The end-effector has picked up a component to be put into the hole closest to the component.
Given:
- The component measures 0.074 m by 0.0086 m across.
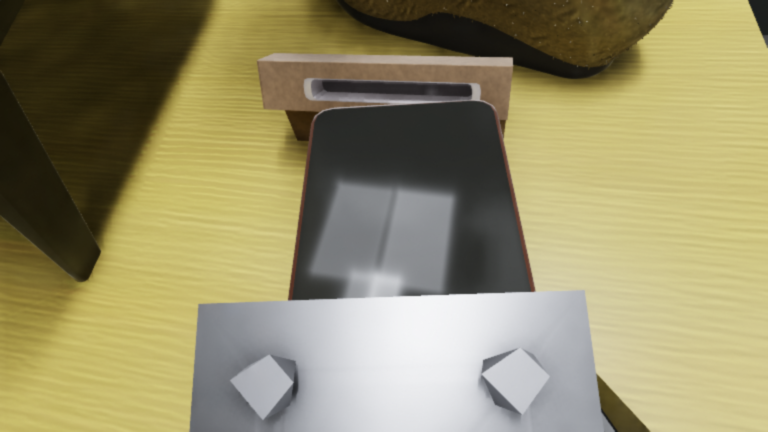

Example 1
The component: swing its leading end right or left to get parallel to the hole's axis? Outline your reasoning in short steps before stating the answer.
Leading end at (403, 109)
50 mm back along its center line: (406, 206)
If it were straight, that would be at (373, 152)
The difference has a component of 30.1 px right
At about 2.96 px/mm, that's 30.1 / 2.96 = 10.2 mm
Its back end leans asin(10.2 / 50) = 12° that way, so its leading end points left
Answer: right

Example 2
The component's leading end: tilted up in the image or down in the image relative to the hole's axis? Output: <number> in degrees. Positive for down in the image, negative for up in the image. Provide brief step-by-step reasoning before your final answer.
Leading end at (403, 109)
50 mm back along its center line: (406, 206)
If it were straight, that would be at (373, 152)
The difference has a component of 58.1 px down in the image
At about 2.76 px/mm, that's 58.1 / 2.76 = 21.1 mm
Its back end leans asin(21.1 / 50) = 25° that way, so its leading end points up in the image
Answer: -25

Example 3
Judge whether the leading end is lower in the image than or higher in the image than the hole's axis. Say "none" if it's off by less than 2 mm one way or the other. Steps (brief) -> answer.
Leading end at (403, 109), hole at (388, 92)
Gap along the axis ≈ 23.8 mm
Pushed straight in, it lands at (413, 95)
Its miss has a component of 1.6 px down in the image
Scale that way ≈ 2.21 px/mm
Offset = 1.6 / 2.21 = 0.7 mm
Answer: none

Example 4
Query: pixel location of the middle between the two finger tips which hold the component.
(413, 389)

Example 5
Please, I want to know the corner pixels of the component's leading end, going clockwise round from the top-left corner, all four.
(321, 106), (485, 97), (483, 112), (325, 121)

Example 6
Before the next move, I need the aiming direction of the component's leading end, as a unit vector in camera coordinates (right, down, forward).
[0.00, -0.80, 0.59]
